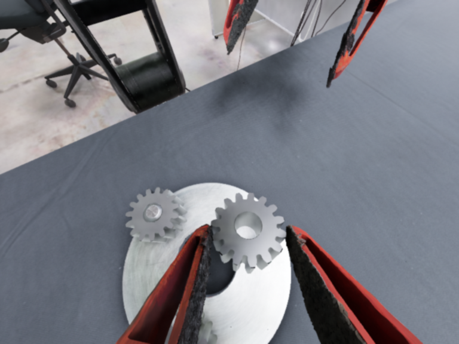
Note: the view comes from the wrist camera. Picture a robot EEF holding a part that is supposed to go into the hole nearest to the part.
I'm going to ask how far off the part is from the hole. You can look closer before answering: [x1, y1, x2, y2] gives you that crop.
[90, 94, 340, 344]
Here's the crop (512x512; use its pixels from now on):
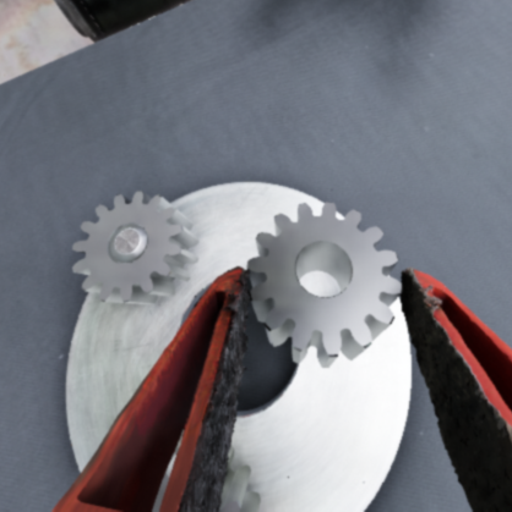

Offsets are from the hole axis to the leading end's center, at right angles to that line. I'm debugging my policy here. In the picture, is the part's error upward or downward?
Upward

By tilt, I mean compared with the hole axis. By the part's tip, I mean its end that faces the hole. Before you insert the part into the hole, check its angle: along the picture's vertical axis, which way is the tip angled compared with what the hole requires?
Down
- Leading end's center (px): x=318, y=293
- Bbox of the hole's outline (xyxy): [176, 274, 301, 417]
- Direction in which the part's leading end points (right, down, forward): [0.02, 0.60, 0.80]

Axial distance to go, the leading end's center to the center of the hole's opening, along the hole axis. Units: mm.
Unclear from nearly end-on: roughly 22 to 39 mm. A look from the side would settle it.
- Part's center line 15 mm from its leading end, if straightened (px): x=321, y=291
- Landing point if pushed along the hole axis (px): x=313, y=297
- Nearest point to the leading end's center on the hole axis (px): x=223, y=347
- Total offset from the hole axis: 34.5 mm
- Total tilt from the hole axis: 12.5 degrees
